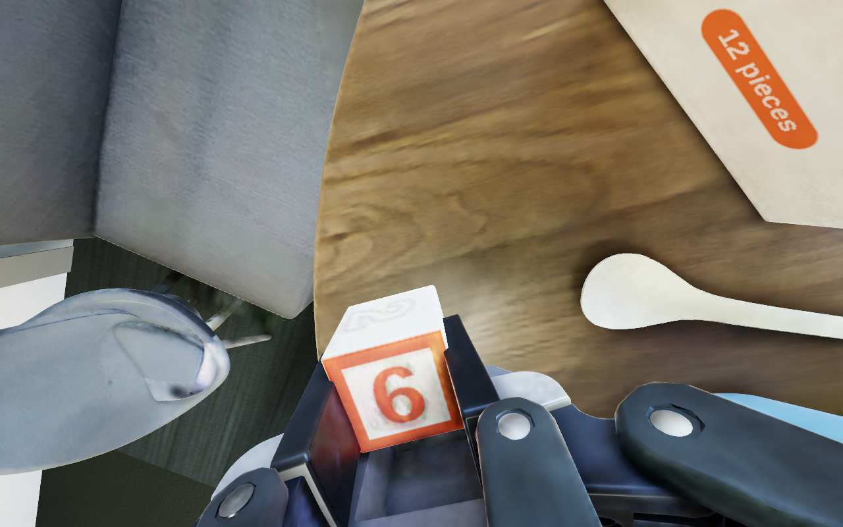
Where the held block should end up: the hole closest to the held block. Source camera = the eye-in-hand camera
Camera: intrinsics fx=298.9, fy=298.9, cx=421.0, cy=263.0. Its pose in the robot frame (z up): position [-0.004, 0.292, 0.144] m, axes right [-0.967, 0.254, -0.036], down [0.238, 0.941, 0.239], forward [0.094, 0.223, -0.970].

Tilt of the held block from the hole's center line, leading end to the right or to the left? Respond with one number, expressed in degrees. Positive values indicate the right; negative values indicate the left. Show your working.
Leading end at x=414, y=400
20 mm back along its center line: x=396, y=344
If it were straight, that would be at x=396, y=342
The difference has a component of 0.8 px to the left
At about 3.52 px/mm, that's 0.8 / 3.52 = 0.2 mm
Its back end leans asin(0.2 / 20) = 1° that way, so its leading end points to the right
=> 1
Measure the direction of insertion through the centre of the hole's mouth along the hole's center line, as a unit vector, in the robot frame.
[0.00, 1.00, 0.00]
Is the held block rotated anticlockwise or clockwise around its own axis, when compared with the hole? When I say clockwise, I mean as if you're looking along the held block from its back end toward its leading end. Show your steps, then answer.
Across its leading end, its midline runs from x=368, y=411 to x=462, y=389
Matched to the hole, that would run from x=368, y=410 to x=462, y=390
So it's rolled about 2° anticlockwise
=> anticlockwise
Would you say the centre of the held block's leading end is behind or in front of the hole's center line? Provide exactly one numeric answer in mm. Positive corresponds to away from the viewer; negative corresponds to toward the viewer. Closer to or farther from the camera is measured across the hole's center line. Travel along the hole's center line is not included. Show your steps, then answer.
Leading end at x=414, y=400, hole at x=428, y=443
Gap along the axis ≈ 5.3 mm
Pushed straight in, it lands at x=419, y=415
Its miss has a component of 29.4 px away from the viewer
Scale that way ≈ 2.54 px/mm
Offset = 29.4 / 2.54 = 11.6 mm
=> 11.6
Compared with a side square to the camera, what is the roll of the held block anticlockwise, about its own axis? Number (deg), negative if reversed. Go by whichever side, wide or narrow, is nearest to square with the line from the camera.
-13
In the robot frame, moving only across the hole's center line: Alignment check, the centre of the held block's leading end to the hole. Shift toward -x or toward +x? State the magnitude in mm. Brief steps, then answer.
Move to the right ≈ 0.1 mm, along [-0.97, 0.00, -0.25]
Move away from the viewer ≈ -11.6 mm, along [0.25, 0.00, -0.97]
x: 0.1 × -0.97 + -11.6 × 0.25 = -3.0 mm
=> 3.0 mm -x
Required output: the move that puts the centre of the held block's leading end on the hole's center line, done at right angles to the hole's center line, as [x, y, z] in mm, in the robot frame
[-3.0, 0.0, 11.2]
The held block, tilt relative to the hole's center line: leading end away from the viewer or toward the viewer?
away
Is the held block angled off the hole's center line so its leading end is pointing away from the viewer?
yes
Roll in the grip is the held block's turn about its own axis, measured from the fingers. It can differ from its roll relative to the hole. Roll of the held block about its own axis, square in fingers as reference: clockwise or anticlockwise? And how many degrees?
3° clockwise
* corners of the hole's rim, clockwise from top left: x=379, y=410, x=479, y=389, x=505, y=495, x=353, y=522
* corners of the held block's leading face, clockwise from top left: x=374, y=379, x=455, y=360, x=471, y=430, x=359, y=455
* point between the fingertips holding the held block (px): x=401, y=361
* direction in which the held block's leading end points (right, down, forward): [0.26, 0.93, 0.26]
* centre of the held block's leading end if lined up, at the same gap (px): x=423, y=427
